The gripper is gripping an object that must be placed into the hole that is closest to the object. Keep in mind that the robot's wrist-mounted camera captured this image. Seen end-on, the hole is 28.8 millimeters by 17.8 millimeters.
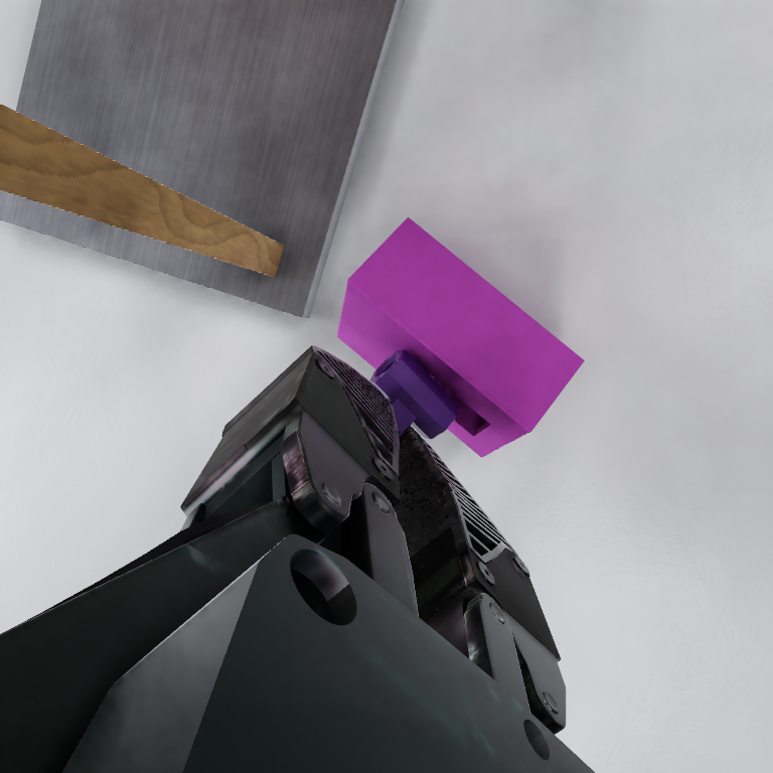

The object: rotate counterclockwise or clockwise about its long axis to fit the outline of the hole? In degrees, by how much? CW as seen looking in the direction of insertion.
counterclockwise, 18 degrees

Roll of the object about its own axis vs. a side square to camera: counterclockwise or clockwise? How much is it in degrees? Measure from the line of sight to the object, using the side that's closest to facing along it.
clockwise, 16 degrees

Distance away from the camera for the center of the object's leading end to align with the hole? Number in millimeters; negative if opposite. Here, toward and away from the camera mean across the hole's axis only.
+7.8

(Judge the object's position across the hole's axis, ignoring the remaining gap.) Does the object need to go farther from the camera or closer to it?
Farther from the camera, by 7.8 mm.

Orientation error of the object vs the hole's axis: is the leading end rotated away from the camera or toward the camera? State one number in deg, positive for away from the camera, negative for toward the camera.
-5

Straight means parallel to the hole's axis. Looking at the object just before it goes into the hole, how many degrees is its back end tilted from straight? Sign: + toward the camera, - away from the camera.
-5°

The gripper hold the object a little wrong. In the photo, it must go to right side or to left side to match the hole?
Right side

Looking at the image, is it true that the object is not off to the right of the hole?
Yes
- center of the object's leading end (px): (429, 378)
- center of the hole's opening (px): (445, 400)
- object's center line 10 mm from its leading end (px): (406, 403)
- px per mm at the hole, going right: 3.3
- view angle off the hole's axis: 70 degrees
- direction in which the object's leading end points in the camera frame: [0.66, -0.72, 0.20]

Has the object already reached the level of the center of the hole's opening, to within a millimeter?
yes
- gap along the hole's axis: 0.8 mm
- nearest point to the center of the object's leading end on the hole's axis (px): (443, 401)
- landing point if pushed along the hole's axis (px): (431, 376)
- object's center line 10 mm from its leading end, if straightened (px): (408, 403)
